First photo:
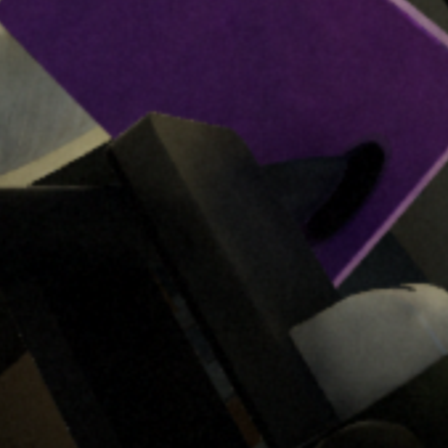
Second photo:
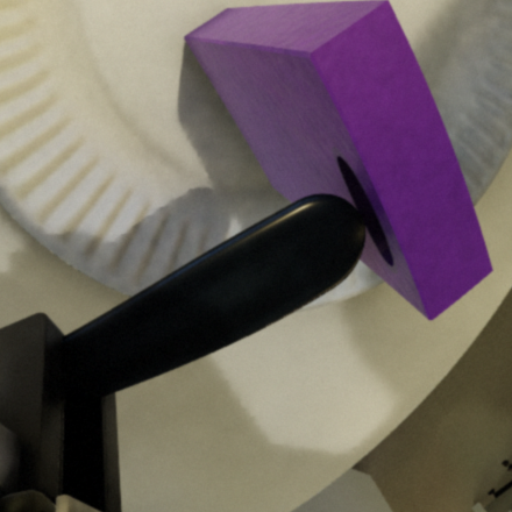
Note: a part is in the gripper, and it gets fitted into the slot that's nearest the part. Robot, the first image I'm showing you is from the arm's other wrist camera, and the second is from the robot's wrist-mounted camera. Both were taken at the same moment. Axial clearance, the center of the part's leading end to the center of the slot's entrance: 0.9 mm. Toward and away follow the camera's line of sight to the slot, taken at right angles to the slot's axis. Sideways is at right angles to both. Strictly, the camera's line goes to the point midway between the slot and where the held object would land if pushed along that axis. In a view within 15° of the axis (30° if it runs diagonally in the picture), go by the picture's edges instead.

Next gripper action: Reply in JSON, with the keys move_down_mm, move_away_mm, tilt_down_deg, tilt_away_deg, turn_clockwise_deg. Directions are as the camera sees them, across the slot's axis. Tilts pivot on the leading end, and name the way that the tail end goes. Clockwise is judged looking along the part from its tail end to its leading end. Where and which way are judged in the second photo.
{"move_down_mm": 0.1, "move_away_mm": -1.9, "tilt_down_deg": 4, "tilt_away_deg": -1, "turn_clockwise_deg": 0}
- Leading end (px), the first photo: (322, 196)
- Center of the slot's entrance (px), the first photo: (334, 198)
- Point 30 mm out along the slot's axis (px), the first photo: (276, 224)
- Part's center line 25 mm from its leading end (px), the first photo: (272, 206)
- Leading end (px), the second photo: (361, 218)
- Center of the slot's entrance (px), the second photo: (367, 213)
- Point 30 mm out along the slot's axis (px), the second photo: (228, 309)
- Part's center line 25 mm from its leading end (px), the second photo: (243, 287)
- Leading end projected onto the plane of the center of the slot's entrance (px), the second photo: (365, 215)
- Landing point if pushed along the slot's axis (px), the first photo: (324, 196)
